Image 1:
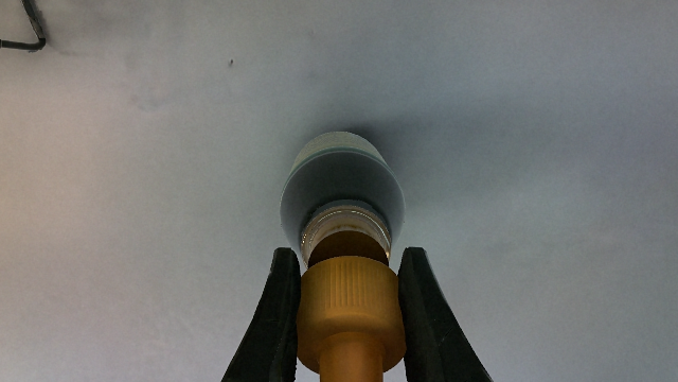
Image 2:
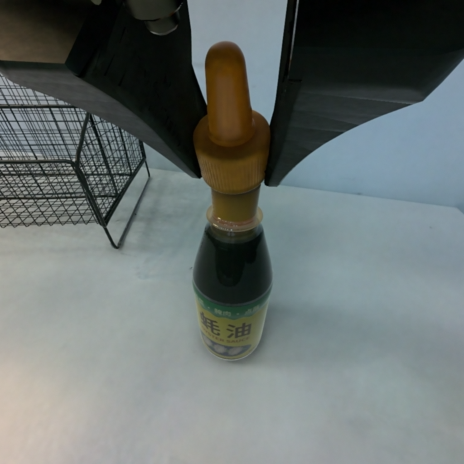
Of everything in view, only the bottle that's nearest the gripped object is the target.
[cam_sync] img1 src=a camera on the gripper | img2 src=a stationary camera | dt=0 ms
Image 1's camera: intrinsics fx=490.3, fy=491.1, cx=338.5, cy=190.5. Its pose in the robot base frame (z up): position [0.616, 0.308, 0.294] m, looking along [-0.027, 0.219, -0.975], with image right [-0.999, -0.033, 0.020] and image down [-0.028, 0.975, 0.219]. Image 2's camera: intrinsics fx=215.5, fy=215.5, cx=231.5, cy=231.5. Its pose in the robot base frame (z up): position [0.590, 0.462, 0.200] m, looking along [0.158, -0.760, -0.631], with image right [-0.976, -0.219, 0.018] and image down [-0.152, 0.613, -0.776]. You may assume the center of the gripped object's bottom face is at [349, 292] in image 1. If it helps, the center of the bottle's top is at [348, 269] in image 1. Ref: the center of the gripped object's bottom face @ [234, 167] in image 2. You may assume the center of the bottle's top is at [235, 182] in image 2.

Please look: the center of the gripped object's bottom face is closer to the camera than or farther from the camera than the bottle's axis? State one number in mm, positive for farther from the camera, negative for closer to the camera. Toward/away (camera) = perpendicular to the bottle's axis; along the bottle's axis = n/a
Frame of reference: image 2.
-3.2

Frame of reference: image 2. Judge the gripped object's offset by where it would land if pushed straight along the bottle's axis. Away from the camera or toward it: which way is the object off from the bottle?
toward

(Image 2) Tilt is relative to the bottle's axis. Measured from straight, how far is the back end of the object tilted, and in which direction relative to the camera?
25°, toward the camera

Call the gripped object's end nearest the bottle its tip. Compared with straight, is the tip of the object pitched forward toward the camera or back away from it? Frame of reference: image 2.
The tip is pitched back away from the camera.
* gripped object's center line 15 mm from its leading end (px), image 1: [350, 335]
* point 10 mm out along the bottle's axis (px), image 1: [349, 282]
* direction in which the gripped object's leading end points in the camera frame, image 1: [-0.01, -0.62, 0.78]
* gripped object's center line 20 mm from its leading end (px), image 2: [231, 129]
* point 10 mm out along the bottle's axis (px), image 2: [236, 162]
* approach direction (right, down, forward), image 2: [-0.02, 0.78, 0.63]
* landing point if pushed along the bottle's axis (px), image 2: [234, 185]
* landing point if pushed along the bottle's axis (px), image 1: [347, 279]
